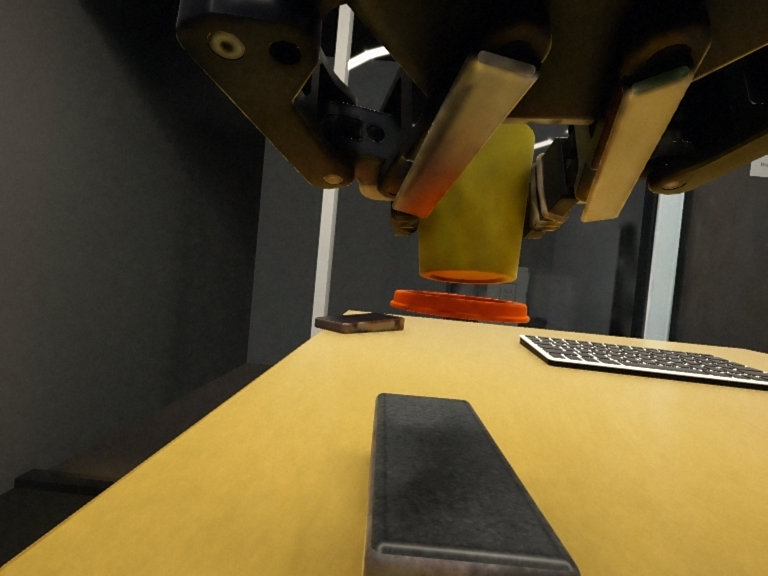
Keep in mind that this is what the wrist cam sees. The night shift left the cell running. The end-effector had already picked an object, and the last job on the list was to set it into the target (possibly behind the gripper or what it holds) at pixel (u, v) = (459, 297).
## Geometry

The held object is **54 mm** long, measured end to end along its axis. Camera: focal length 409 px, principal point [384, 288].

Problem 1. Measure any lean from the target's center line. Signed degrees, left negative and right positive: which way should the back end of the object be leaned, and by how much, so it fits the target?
+2.5°
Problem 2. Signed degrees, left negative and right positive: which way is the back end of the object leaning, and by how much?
-2.5°
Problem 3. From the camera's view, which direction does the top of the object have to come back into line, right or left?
Right
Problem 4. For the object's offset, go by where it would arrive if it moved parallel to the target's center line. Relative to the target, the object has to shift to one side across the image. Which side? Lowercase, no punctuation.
left
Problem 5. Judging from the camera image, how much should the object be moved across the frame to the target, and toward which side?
1.9 mm toward the left
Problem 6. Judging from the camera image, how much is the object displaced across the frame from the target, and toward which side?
1.9 mm toward the right
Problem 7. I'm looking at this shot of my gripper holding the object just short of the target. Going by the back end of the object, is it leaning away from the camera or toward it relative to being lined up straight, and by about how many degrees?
Away from the camera, 7.7°
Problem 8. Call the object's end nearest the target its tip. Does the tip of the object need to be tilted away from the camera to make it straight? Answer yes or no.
yes
